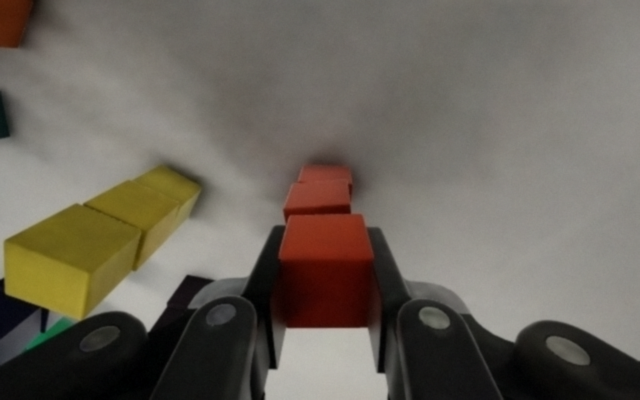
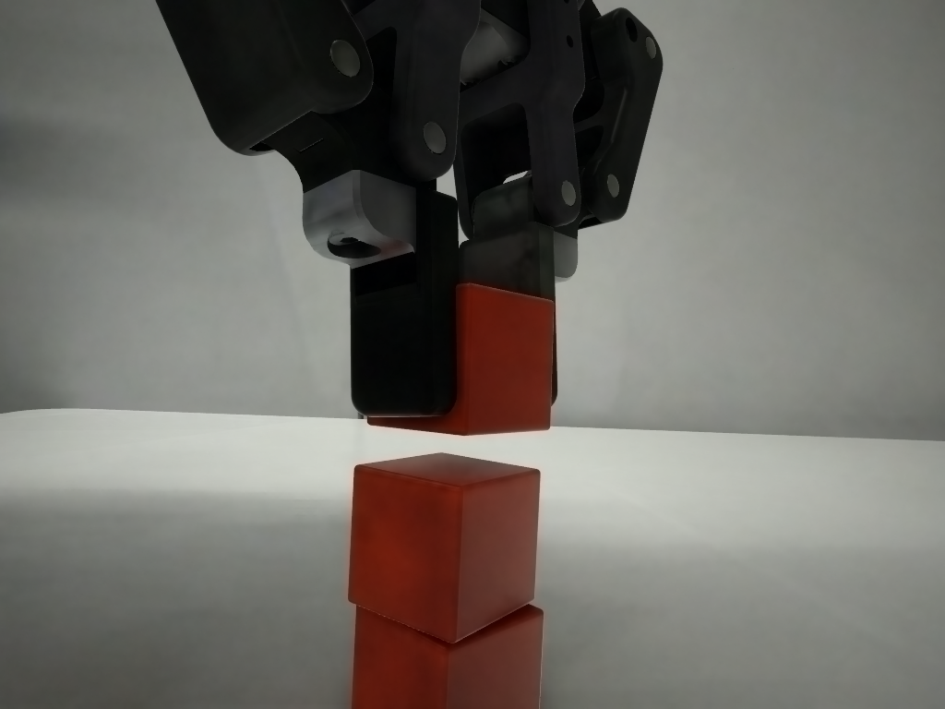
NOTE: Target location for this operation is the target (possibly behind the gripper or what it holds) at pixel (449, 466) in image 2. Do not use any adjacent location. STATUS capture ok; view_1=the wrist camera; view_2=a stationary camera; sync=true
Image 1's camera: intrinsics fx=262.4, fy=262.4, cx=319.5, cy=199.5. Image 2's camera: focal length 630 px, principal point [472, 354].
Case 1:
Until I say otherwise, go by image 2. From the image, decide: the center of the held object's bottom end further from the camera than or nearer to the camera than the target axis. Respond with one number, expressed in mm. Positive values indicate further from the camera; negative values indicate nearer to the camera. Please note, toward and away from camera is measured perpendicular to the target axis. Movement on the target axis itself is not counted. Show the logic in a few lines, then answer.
Image 2: leading end at [459, 428], target at [449, 466]
Image 1: leading end at [326, 244], target at [319, 235]
Let g be the gap along the axis, d the offset away from image 2's camera, and s the offset to the right in image 2
s ≈ 1.6 mm
In image 2 it looks 7.4 mm out along the axis: 0.98 g + 0.18 d = 7.4
In image 1 it looks 3.2 mm out along the axis: 0.56 g - 0.62 d + 0.55 s = 3.2
Solving: g = 7.1 mm, d = 2.6 mm
=> +2.6

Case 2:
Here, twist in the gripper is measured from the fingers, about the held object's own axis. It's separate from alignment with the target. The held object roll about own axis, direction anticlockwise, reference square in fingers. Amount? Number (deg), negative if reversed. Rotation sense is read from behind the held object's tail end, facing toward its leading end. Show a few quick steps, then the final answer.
Across its leading end, its midline runs from [413, 423] to [512, 433]
Square in the fingers, that would run from [415, 423] to [510, 433]
So it's rolled about 2° anticlockwise
=> +2

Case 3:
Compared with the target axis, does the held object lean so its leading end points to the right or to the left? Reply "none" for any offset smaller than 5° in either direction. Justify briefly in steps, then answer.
Leading end at [459, 428]
20 mm back along its center line: [463, 324]
If it were straight, that would be at [464, 324]
The difference has a component of 1.4 px to the left
At about 5.17 px/mm, that's 1.4 / 5.17 = 0.3 mm
Its tail end leans asin(0.3 / 20) = 1° that way, so its leading end points to the right
=> none

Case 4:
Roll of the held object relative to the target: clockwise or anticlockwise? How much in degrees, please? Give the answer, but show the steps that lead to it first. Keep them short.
Across its leading end, its midline runs from [413, 423] to [512, 433]
Matched to the target, that would run from [410, 423] to [515, 433]
So it's rolled about 4° clockwise
=> clockwise, 4°

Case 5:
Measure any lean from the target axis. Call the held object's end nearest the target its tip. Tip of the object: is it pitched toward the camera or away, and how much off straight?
Toward, 2°
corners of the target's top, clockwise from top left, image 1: [281, 208], [350, 203], [354, 259], [292, 263]
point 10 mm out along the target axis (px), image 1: [318, 251]
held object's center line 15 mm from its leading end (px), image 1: [326, 271]
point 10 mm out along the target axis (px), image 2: [451, 413]
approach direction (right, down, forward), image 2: [-0.05, 1.00, 0.00]
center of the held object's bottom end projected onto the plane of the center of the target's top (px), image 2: [457, 464]
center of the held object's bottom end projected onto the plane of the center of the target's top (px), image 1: [327, 234]
